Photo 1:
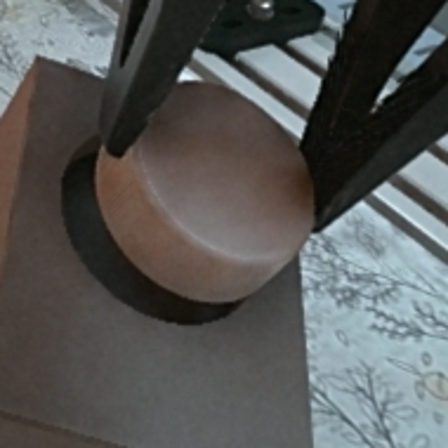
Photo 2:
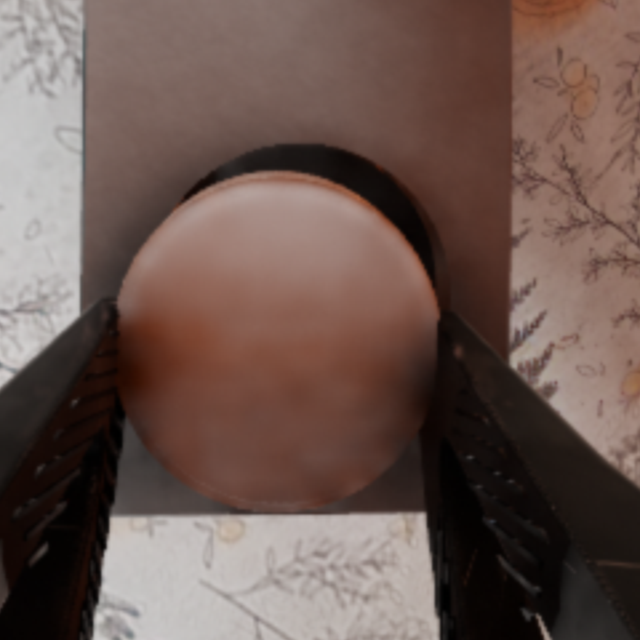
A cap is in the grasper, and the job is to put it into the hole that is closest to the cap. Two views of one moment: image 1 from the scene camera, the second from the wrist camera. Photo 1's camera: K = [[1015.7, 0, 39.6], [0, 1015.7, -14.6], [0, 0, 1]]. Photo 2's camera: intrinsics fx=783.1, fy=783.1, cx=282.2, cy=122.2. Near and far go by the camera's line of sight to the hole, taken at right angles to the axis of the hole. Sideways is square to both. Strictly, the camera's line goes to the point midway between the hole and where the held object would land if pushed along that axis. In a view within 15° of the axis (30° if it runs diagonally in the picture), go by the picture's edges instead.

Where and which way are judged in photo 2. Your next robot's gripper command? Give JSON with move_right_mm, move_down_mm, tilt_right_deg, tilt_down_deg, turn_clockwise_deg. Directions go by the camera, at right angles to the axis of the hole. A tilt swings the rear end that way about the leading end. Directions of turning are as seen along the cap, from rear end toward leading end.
{"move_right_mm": 3.4, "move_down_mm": -2.3, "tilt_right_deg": 2, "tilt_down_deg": 2, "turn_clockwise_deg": 0}
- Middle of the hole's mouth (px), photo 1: (162, 219)
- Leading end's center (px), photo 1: (189, 202)
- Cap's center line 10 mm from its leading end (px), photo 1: (215, 177)
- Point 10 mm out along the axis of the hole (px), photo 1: (186, 192)
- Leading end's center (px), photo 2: (276, 320)
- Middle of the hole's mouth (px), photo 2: (300, 295)
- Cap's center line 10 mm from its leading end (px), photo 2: (277, 337)
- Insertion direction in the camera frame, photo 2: [-0.05, 0.01, 1.00]
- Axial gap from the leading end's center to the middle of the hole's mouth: 4.4 mm
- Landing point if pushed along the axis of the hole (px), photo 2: (275, 312)
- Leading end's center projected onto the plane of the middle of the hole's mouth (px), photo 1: (179, 214)
